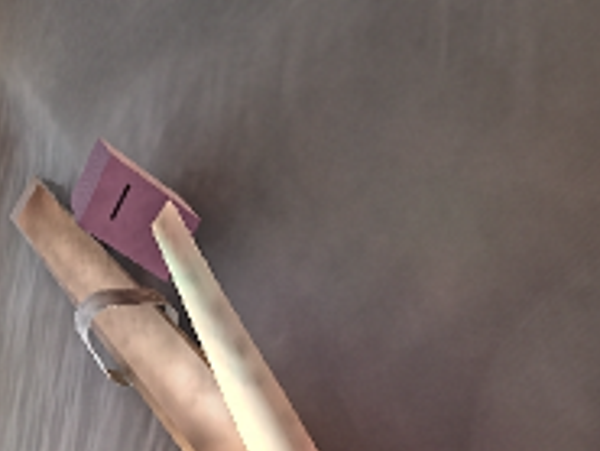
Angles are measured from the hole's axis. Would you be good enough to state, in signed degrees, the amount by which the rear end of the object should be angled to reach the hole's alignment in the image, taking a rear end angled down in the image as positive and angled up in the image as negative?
-19°

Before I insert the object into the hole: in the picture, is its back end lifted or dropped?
Dropped

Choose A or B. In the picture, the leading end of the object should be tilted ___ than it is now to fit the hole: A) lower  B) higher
A

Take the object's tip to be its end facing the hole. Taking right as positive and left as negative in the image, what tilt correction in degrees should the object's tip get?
5°

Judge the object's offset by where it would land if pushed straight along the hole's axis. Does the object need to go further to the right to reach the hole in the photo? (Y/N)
N

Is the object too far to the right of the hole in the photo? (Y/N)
Y
